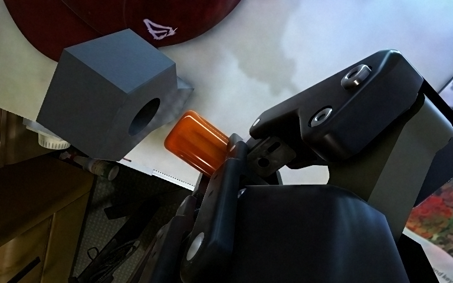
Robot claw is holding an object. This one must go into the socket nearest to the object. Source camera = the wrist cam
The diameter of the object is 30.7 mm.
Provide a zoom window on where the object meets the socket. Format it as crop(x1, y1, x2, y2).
crop(70, 60, 240, 230)
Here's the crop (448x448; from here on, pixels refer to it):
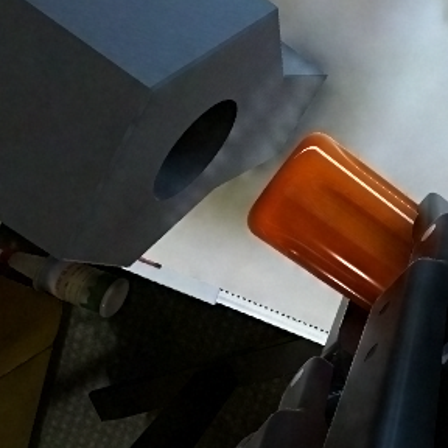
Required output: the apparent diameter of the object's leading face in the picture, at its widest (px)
115
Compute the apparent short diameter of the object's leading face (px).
5
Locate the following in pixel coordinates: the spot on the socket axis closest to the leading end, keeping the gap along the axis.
(266, 198)
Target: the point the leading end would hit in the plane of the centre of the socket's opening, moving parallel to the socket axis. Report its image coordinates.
(203, 122)
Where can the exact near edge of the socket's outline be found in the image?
(178, 139)
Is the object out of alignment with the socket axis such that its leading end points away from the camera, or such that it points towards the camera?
towards
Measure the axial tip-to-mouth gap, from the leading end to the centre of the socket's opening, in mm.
22
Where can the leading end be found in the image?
(277, 174)
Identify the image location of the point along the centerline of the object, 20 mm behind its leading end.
(342, 221)
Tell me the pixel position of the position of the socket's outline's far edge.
(212, 159)
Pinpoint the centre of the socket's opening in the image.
(197, 150)
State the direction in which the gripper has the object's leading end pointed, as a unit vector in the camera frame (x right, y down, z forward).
[-0.78, -0.59, -0.21]
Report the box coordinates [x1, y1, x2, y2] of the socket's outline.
[153, 99, 237, 200]
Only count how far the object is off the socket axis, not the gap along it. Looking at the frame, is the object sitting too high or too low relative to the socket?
Too high
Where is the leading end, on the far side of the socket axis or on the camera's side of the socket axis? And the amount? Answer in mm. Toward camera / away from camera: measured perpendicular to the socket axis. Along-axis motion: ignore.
9 mm to the camera's side
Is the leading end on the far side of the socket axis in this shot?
no
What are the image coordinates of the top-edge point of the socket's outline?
(235, 102)
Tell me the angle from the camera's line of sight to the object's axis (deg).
88
